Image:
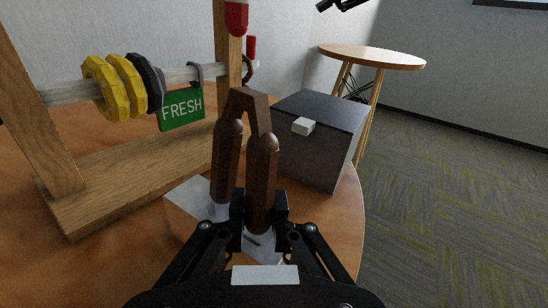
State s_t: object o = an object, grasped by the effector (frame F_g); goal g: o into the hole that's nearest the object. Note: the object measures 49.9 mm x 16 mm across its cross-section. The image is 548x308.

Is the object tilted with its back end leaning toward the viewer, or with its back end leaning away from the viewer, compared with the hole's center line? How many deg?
5° away
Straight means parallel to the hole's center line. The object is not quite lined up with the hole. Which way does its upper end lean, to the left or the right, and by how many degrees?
To the right, 3°
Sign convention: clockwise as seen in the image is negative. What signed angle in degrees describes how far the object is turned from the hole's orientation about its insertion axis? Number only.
-9
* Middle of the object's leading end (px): (238, 215)
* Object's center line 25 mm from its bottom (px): (240, 184)
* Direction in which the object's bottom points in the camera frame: [-0.14, 0.87, 0.48]
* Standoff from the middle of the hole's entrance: 3.7 mm
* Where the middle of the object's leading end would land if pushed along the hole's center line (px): (238, 219)
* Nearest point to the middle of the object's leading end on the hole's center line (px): (238, 215)
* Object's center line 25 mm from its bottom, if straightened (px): (238, 187)
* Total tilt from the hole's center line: 6°
